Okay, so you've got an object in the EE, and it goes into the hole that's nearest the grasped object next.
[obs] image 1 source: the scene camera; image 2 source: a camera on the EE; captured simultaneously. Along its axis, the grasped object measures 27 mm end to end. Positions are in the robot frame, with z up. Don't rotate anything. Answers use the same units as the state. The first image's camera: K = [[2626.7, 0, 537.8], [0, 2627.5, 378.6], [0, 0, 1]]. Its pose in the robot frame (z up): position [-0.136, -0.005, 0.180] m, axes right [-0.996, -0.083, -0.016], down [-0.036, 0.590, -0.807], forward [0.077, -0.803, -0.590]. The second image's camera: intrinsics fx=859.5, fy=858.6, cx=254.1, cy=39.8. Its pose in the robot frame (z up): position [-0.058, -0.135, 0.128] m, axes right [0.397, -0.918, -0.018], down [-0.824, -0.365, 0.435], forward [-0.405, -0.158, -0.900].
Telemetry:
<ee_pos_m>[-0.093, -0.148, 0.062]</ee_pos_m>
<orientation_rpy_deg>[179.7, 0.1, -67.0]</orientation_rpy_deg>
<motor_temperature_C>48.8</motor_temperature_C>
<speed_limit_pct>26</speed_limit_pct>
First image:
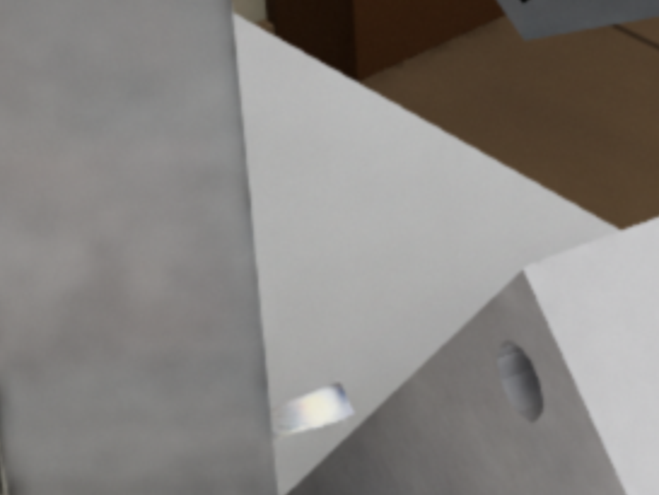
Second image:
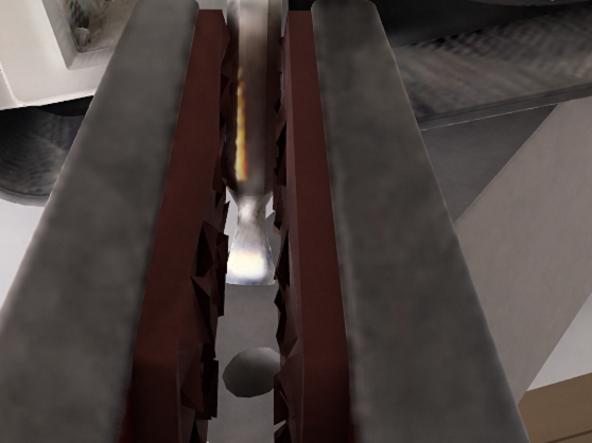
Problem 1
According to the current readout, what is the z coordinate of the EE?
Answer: 0.062
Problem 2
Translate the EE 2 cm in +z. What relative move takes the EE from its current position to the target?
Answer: [0.000, 0.000, 0.020]
